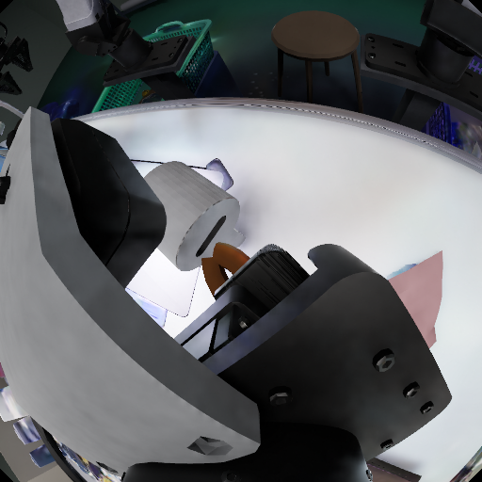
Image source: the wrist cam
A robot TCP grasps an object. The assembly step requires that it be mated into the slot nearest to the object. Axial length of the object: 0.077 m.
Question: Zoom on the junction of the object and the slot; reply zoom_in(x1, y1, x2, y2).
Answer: zoom_in(150, 190, 280, 320)
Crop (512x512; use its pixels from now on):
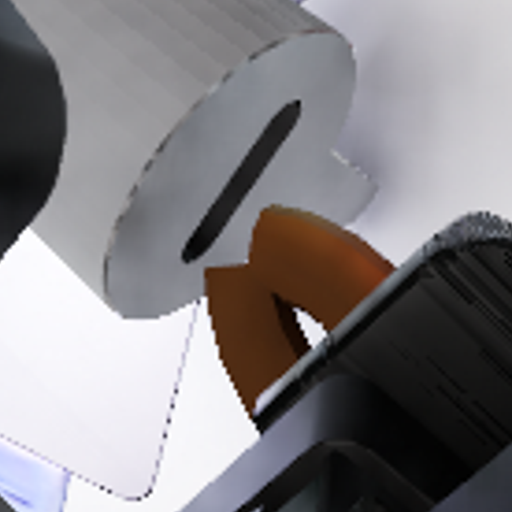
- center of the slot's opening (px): [240, 183]
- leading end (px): [239, 237]
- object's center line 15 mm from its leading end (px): [293, 307]
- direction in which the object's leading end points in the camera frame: [-0.61, -0.72, 0.33]
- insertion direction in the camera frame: [-0.76, -0.59, 0.28]
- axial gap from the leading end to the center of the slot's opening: 12 mm
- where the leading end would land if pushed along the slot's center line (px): [187, 192]
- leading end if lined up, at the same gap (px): [290, 224]

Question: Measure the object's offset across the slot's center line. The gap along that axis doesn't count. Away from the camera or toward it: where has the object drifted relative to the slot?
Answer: Toward it

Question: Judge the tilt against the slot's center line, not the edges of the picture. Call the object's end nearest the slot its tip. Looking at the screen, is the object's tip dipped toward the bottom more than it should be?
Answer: No
